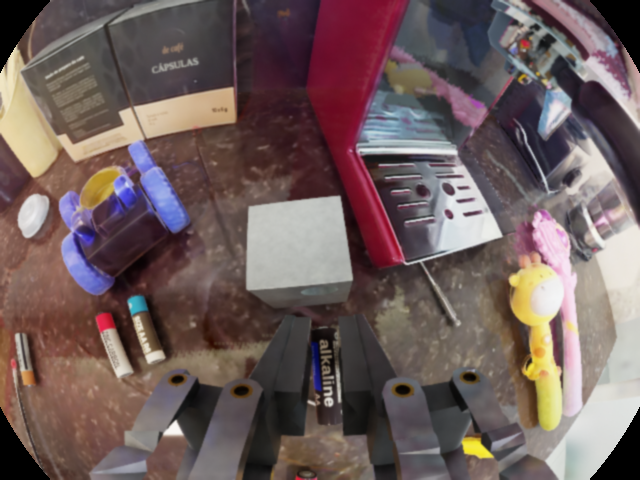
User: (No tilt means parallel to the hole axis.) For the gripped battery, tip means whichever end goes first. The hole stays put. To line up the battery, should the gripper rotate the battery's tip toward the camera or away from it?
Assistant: Rotate the tip 5° toward the camera.
